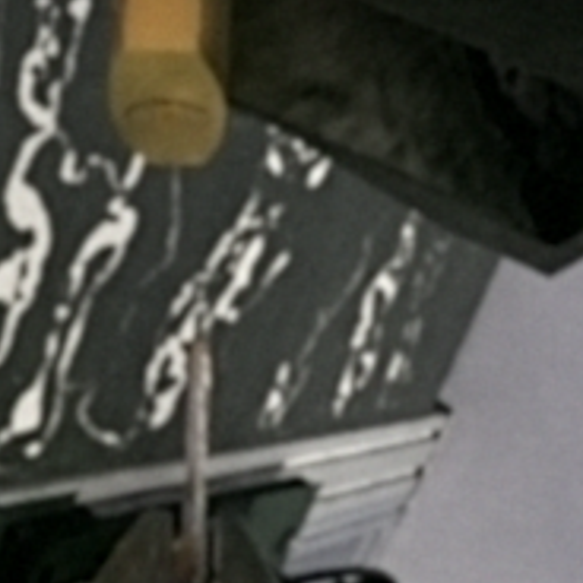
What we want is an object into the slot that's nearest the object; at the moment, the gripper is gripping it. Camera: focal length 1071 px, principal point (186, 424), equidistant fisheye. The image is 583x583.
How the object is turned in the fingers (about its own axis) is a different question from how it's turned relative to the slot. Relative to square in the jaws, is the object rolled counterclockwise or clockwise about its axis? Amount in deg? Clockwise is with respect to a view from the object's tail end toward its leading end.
Can't tell exactly from this view: somewhere between 1° clockwise and 36° counterclockwise. I'd look again from closer, or from another side.

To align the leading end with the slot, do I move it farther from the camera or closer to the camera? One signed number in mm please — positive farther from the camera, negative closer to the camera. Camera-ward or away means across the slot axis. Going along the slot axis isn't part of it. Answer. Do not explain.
2.2

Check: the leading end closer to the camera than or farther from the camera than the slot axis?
Closer

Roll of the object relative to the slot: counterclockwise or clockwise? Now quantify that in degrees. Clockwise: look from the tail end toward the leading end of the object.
Can't tell exactly from this view: probably between 0° and 37° counterclockwise. A closer look or another angle would help.

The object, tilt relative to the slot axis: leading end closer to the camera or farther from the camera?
Closer

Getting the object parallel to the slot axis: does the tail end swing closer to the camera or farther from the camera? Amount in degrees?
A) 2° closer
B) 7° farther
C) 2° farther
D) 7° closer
D

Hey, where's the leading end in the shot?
(200, 341)

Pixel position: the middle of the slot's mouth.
(167, 117)

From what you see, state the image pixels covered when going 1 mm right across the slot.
7.2

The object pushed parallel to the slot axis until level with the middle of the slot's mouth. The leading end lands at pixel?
(211, 114)

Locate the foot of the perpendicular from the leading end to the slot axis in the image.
(155, 341)
